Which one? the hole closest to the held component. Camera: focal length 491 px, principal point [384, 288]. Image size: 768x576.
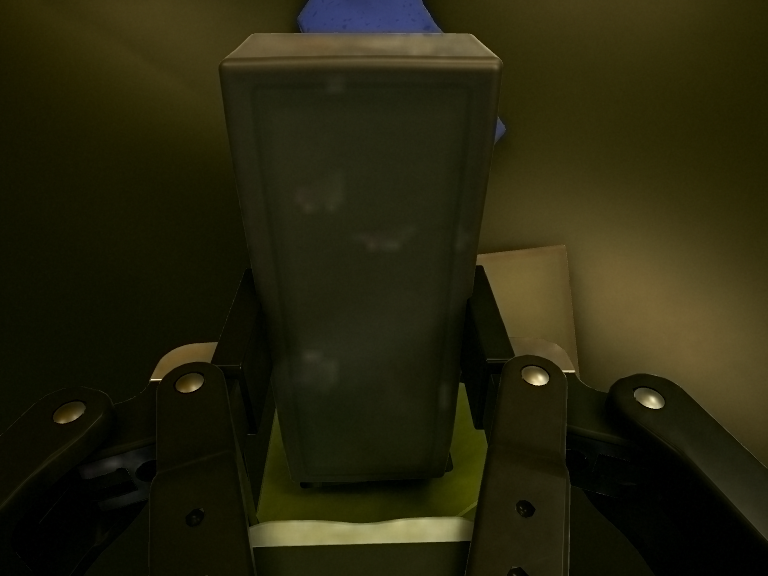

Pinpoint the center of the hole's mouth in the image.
[375, 442]
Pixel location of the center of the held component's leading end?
[367, 444]
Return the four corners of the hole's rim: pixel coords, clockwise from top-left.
[307, 417], [440, 402], [454, 471], [299, 489]
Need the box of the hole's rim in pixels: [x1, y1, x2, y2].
[299, 402, 454, 489]
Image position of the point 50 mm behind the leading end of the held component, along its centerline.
[366, 337]
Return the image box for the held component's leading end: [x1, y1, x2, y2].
[290, 410, 444, 485]
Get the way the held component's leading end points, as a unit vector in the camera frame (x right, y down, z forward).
[-0.01, 0.81, 0.59]
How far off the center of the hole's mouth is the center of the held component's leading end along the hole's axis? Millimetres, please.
8.8 mm
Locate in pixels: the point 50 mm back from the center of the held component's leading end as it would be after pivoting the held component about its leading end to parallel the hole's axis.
[345, 332]
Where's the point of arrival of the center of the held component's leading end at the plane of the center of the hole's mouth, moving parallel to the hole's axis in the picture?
[371, 461]
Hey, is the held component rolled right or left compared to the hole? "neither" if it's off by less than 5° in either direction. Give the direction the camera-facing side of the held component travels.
neither
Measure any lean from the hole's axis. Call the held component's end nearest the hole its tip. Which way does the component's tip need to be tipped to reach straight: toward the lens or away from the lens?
Toward the lens, by 4°.
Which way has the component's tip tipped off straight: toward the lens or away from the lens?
Away from the lens, by 4°.
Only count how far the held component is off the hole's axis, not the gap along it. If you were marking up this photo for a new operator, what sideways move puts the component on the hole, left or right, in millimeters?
Right, 2.7 mm
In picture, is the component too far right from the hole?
No
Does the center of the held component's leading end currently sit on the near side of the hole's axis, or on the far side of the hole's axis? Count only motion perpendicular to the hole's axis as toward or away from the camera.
near side
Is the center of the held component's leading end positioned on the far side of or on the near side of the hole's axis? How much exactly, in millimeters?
near side, 7.6 mm
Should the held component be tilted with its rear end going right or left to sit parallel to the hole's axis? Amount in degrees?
left, 7°
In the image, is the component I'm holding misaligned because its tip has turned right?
No
